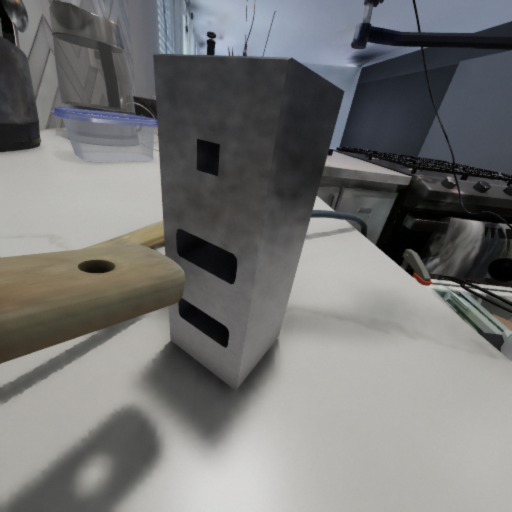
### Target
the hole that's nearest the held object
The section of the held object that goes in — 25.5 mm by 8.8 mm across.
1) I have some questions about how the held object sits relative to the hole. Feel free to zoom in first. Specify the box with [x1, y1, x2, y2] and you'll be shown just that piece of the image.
[40, 130, 300, 390]
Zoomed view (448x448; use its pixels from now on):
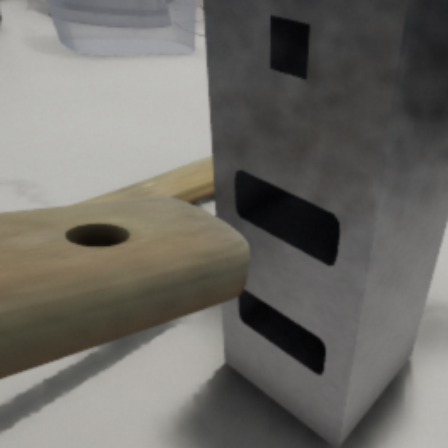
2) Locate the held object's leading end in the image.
(219, 237)
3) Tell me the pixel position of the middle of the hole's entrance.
(283, 216)
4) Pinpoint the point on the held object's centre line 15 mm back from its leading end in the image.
(130, 256)
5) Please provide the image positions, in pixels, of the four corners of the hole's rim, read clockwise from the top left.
(234, 166), (341, 217), (335, 269), (235, 214)
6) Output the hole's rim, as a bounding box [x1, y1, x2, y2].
[234, 166, 341, 269]
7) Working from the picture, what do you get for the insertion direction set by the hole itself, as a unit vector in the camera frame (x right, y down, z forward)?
[0.55, -0.35, 0.76]
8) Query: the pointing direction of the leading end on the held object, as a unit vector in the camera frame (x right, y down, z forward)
[0.56, -0.14, 0.82]
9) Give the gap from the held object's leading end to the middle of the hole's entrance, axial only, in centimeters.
1.48
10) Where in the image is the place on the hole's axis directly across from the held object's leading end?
(223, 245)
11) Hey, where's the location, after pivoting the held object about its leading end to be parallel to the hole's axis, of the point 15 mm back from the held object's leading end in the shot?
(135, 276)
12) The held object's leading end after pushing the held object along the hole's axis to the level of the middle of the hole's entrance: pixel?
(279, 209)
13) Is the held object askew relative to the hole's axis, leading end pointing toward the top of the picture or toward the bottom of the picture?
down
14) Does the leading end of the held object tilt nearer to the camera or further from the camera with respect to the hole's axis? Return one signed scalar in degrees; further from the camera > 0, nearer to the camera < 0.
5
